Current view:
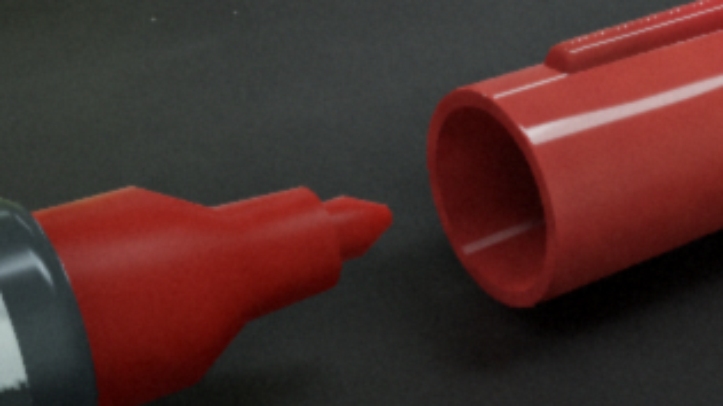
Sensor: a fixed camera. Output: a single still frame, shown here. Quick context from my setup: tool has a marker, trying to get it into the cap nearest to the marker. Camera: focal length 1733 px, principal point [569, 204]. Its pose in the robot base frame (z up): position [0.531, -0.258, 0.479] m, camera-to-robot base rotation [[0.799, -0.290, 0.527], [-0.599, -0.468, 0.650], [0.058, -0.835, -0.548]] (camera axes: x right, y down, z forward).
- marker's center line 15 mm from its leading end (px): [203, 273]
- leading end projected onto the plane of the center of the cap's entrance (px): [499, 177]
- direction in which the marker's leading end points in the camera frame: [0.80, -0.27, 0.53]
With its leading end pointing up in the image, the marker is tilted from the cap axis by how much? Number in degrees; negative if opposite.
-1
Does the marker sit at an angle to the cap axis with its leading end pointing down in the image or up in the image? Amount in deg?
1 degree down
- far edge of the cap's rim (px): [445, 214]
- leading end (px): [390, 214]
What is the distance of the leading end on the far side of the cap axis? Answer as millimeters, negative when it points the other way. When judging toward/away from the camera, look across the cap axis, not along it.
-3
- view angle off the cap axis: 61 degrees
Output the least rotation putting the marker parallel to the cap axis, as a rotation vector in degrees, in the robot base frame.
[0, -1, 1]
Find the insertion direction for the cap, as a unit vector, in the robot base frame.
[1.00, 0.00, 0.00]
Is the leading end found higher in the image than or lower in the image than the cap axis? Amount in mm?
1 mm higher
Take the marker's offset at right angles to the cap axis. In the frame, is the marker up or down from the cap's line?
It's up from the line in the frame.
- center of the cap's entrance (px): [488, 199]
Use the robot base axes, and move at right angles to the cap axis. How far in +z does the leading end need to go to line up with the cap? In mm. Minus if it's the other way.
-3
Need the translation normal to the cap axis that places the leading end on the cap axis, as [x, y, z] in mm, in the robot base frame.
[0.0, 1.3, -2.8]
